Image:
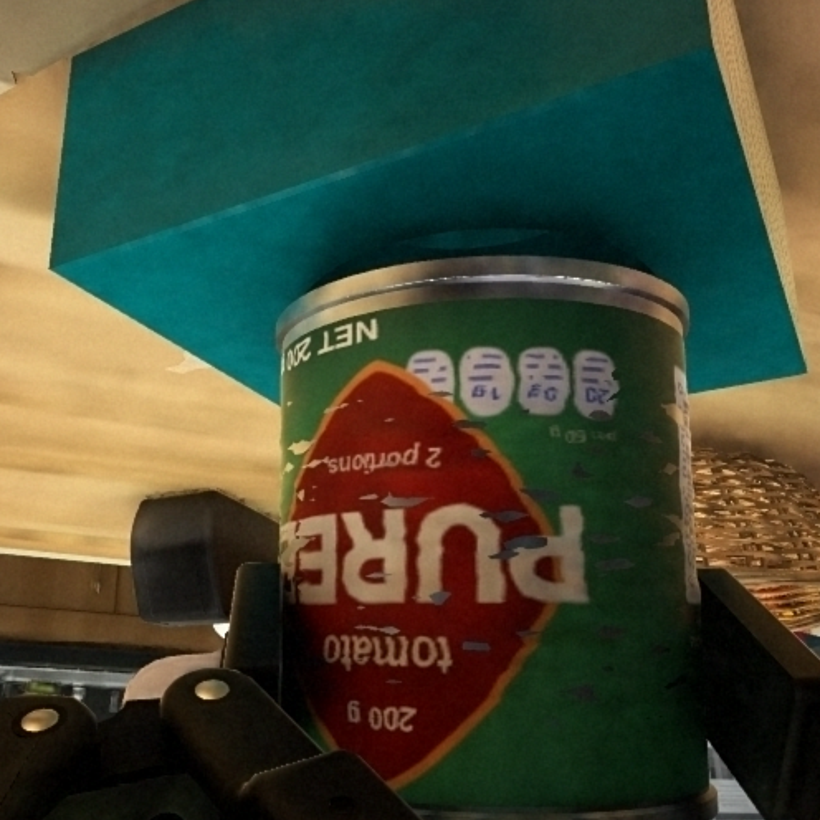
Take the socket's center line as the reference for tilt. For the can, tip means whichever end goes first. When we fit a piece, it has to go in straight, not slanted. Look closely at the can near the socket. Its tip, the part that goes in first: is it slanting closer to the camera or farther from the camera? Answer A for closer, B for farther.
A
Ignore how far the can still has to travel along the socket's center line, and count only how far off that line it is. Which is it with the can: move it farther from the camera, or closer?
Move it farther from the camera, 19 mm.
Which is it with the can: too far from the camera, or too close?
Too close to the camera, 19 mm.
